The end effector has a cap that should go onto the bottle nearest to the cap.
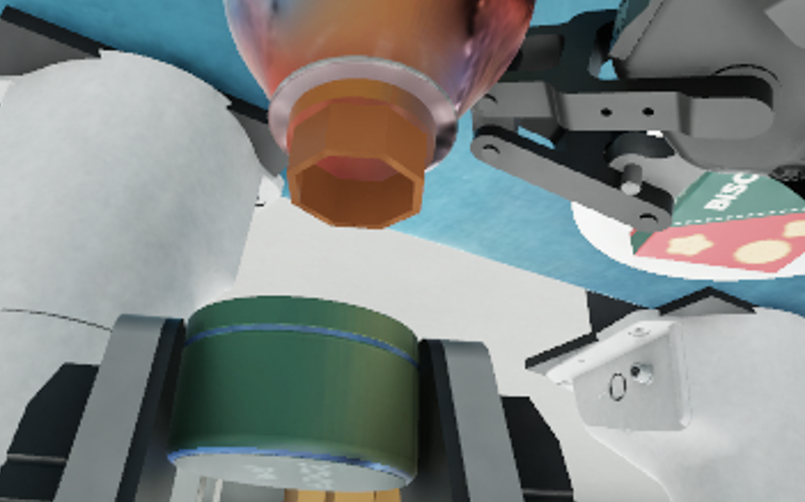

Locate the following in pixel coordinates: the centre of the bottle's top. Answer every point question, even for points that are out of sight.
(354, 193)
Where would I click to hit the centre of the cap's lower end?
(302, 337)
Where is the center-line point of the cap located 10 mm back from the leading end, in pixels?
(294, 422)
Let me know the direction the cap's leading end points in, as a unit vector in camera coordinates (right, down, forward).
[0.08, -0.85, 0.52]
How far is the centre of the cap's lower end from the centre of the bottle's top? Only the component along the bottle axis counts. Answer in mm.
29.3 mm
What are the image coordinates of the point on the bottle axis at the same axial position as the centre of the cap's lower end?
(337, 370)
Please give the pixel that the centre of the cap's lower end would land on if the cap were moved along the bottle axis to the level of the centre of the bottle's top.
(327, 152)
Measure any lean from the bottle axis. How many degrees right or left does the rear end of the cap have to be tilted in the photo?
1.8° left.
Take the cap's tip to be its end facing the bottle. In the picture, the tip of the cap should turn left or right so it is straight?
right
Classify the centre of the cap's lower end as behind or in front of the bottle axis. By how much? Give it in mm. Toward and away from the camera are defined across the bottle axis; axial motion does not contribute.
in front, 9.9 mm
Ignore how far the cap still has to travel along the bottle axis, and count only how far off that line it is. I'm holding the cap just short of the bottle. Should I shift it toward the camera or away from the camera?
I should shift it away from the camera.
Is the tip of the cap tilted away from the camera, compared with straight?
No
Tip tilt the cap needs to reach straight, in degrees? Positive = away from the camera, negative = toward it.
+4.3°
